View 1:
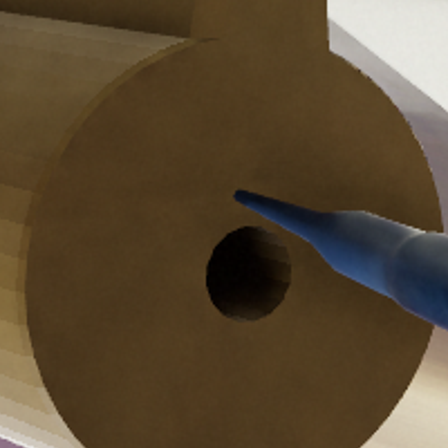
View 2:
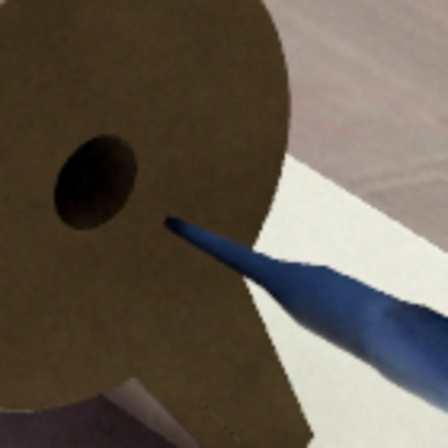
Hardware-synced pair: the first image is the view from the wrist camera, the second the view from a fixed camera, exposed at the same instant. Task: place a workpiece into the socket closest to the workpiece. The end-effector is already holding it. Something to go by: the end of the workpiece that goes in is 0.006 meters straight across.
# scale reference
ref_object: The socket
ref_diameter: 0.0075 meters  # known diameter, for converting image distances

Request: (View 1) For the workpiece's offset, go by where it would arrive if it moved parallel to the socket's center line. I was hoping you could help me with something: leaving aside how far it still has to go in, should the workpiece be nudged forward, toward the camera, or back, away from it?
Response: back
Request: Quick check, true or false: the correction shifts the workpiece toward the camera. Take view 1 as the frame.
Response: False
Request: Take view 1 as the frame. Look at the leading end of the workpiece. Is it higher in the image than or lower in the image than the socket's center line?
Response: higher
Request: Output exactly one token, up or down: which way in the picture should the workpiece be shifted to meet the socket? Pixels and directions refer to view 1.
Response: down
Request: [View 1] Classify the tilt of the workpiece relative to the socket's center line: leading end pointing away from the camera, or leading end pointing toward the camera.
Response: away
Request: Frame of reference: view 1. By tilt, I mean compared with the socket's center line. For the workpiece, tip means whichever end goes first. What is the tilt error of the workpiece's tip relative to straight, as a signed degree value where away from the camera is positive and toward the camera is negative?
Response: +2°
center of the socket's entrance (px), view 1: (249, 274)
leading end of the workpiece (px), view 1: (239, 195)
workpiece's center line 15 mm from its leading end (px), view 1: (340, 237)
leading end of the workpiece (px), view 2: (169, 222)
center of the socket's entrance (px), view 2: (95, 182)
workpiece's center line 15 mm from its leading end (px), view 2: (299, 288)
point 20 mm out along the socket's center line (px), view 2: (271, 295)
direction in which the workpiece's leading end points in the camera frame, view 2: [-0.70, -0.37, 0.61]
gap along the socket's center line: 2 mm
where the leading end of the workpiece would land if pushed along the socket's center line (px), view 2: (153, 212)
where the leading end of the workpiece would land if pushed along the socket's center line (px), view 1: (226, 192)
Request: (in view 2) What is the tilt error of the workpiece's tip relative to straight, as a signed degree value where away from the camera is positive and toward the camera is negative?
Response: +4°
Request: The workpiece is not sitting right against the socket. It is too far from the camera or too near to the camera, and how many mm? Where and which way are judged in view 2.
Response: Too far from the camera, by 7 mm.
